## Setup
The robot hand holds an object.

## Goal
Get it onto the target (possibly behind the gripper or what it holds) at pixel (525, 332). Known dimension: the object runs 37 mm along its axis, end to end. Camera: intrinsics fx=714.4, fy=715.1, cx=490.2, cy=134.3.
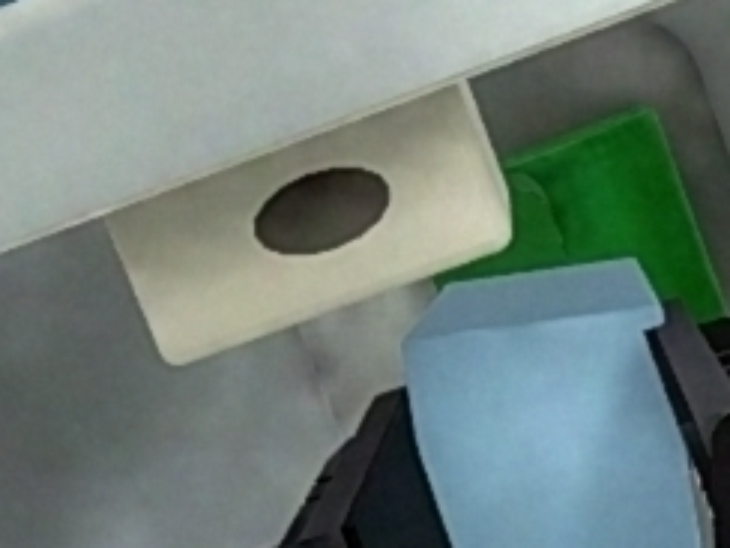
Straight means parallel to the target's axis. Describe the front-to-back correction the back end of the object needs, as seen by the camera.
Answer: Leaning away from the camera
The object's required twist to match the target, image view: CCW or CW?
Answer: CCW
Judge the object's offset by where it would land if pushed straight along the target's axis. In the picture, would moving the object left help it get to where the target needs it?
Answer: Yes
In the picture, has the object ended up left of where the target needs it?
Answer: No
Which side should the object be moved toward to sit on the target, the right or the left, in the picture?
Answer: left
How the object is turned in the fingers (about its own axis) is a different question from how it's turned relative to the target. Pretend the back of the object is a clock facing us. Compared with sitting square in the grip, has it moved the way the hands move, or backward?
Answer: It has moved the way the hands move, 11°.
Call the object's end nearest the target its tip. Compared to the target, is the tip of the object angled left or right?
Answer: Right.
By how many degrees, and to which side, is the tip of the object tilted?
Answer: 5° to the right
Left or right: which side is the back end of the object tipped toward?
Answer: Left
